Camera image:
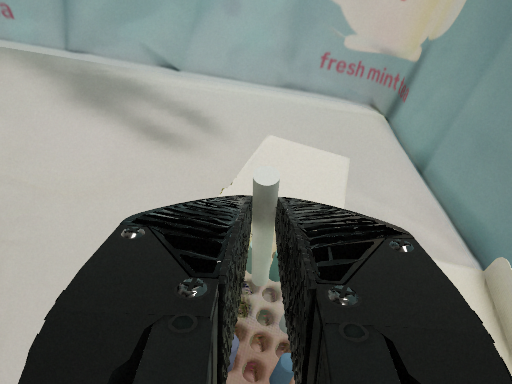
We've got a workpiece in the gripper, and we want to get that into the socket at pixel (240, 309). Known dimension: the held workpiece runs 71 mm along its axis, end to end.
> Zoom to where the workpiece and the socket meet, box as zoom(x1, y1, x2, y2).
zoom(180, 230, 290, 340)
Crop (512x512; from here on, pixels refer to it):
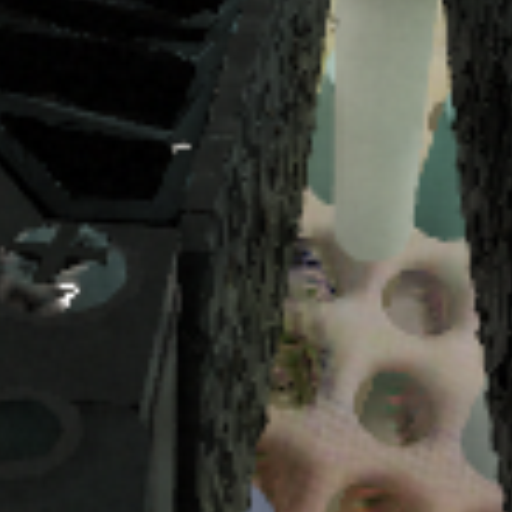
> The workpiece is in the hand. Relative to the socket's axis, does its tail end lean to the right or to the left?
Left
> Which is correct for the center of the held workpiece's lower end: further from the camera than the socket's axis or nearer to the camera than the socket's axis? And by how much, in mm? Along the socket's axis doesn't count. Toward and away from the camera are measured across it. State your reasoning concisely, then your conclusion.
Lower end at (372, 227), socket at (282, 371)
Gap along the axis ≈ 22.0 mm
Pushed straight in, it lands at (332, 350)
Its miss has a component of 35.8 px further from the camera
Scale that way ≈ 8.18 px/mm
Offset = 35.8 / 8.18 = 4.4 mm
Answer: Further, 4.4 mm
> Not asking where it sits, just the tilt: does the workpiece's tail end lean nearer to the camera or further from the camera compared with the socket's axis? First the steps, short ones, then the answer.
If it were straight, the workpiece would be seen about 38° from end-on
It's seen about 27° from end-on
Its tail end leans 38 - 27 = 11° nearer to the camera, so its lower end points further from the camera
Answer: Nearer
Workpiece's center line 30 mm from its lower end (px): (382, 67)
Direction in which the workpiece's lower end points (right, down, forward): [-0.02, 0.65, 0.76]
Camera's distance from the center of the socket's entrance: 18.5 cm
